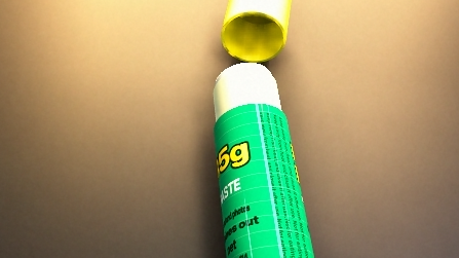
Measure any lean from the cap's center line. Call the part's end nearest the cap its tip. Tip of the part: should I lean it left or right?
Right.

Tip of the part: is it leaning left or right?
Left.
